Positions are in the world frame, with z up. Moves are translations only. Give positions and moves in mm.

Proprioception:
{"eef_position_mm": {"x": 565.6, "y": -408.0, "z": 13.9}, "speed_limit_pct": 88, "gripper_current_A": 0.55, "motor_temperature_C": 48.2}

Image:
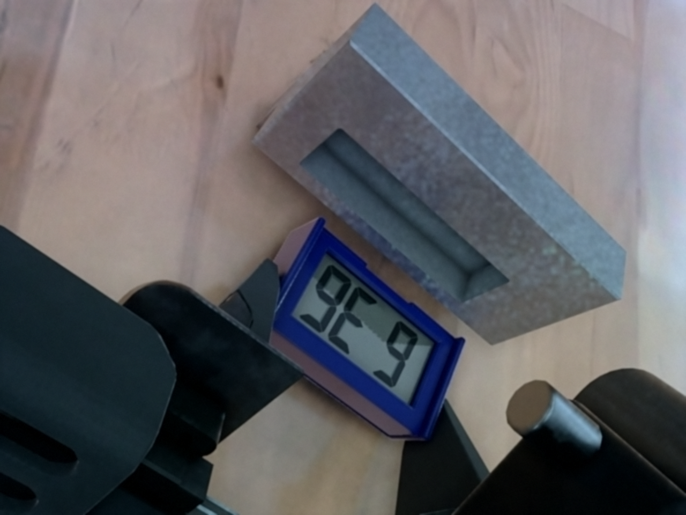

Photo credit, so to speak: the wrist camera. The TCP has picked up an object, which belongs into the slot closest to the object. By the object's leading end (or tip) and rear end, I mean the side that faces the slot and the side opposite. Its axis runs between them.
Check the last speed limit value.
88%
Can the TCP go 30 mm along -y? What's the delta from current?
{"x": 0.0, "y": -30.0, "z": 0.0}
